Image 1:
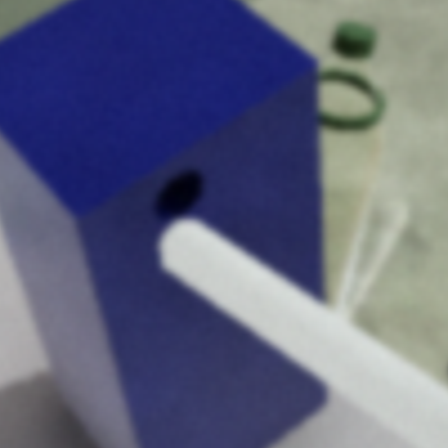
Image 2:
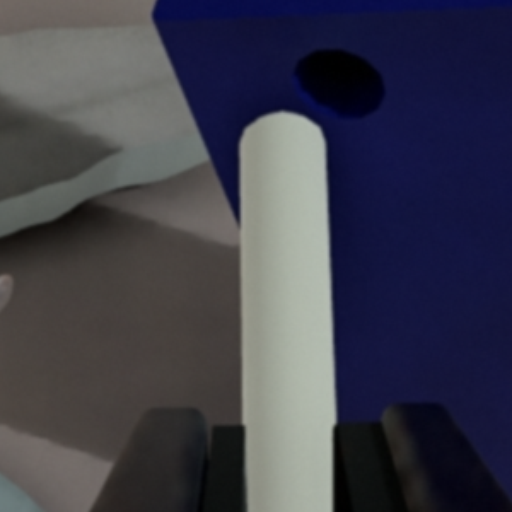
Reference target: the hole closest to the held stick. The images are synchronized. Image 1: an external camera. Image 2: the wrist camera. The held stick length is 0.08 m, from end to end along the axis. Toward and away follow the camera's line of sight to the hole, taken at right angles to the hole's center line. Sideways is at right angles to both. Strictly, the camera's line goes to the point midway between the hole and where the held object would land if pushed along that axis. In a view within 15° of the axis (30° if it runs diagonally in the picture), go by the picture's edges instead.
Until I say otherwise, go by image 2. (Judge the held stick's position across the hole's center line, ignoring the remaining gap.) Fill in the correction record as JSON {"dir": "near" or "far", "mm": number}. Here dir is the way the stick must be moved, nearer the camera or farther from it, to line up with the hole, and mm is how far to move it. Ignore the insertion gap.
{"dir": "near", "mm": 2.7}
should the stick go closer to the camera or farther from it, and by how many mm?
closer to the camera, 2.7 mm
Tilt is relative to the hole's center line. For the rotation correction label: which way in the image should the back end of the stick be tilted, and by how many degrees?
Left, 14°
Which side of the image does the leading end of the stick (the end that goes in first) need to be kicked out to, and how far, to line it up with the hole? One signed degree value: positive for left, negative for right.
-14°
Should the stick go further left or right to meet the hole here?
right
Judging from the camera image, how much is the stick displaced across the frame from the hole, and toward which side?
3.5 mm toward the left
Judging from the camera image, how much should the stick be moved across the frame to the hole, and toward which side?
3.5 mm toward the right
